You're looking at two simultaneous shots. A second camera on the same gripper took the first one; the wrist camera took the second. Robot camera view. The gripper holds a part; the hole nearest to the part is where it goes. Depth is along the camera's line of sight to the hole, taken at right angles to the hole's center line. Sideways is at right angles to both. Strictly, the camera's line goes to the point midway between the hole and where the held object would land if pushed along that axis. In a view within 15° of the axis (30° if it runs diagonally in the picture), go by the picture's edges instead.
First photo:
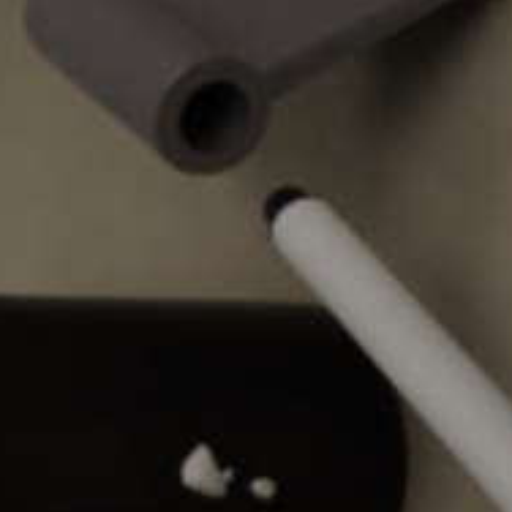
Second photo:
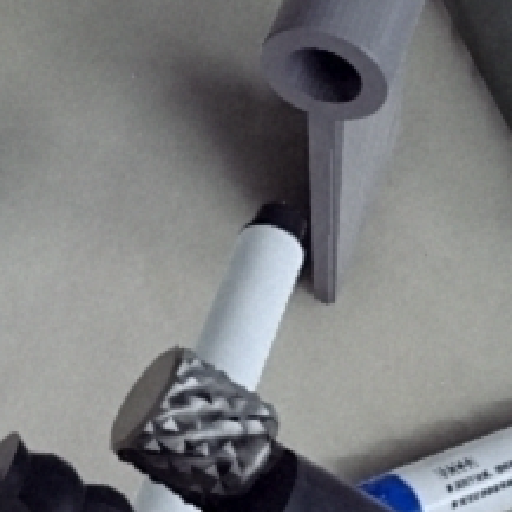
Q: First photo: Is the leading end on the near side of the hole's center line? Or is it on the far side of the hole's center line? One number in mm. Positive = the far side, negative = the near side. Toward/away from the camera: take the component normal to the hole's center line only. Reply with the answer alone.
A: -6.0
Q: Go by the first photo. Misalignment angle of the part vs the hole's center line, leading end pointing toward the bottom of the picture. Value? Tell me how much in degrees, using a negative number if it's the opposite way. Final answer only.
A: -6
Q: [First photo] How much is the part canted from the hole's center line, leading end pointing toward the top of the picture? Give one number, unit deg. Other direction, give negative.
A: 6
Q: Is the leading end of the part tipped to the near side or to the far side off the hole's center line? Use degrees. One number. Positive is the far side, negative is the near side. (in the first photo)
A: 6
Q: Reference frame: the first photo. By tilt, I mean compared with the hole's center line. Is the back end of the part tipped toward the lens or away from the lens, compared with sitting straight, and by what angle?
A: Toward the lens, 6°
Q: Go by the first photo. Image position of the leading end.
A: (285, 207)
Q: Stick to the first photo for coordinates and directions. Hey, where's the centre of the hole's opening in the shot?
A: (214, 117)
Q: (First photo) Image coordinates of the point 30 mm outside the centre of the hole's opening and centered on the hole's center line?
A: (329, 206)
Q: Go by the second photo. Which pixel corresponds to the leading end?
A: (281, 219)
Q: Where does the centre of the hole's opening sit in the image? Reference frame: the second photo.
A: (323, 76)
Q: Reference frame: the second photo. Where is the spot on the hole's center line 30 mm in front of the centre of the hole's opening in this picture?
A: (257, 240)
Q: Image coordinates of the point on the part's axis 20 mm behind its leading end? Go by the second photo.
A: (238, 330)
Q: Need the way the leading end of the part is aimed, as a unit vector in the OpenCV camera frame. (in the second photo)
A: [0.30, -0.77, 0.56]
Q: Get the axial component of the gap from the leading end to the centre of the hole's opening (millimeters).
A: 29.6 mm
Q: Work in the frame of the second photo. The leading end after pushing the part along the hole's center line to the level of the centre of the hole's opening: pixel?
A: (346, 54)
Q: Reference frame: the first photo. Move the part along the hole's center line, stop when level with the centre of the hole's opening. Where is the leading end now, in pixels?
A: (172, 117)
